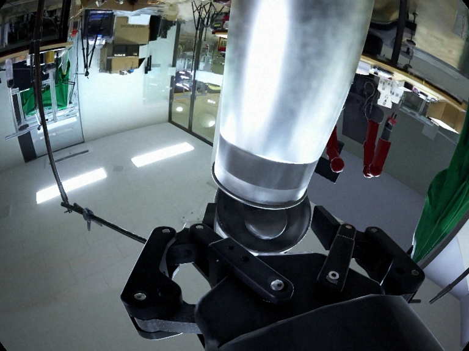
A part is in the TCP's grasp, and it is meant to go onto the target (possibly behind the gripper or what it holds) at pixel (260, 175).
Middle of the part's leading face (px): [265, 204]
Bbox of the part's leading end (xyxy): [213, 164, 311, 254]
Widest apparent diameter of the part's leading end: 100 px
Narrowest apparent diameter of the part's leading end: 88 px
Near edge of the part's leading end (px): [249, 251]
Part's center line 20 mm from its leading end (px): [260, 213]
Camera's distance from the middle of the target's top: 16.8 cm
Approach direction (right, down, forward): [0.17, -0.82, -0.54]
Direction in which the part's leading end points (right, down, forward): [0.09, -0.57, -0.82]
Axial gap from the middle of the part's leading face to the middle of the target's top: 19.2 mm
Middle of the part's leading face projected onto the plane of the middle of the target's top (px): [271, 186]
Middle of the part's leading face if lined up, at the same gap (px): [255, 193]
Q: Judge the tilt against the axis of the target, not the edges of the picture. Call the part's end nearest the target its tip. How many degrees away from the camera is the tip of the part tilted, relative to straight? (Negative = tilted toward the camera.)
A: -21.8°
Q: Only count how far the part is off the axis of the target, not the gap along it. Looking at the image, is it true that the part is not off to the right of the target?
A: No
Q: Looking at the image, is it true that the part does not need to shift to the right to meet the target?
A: Yes
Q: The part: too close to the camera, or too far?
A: Too close
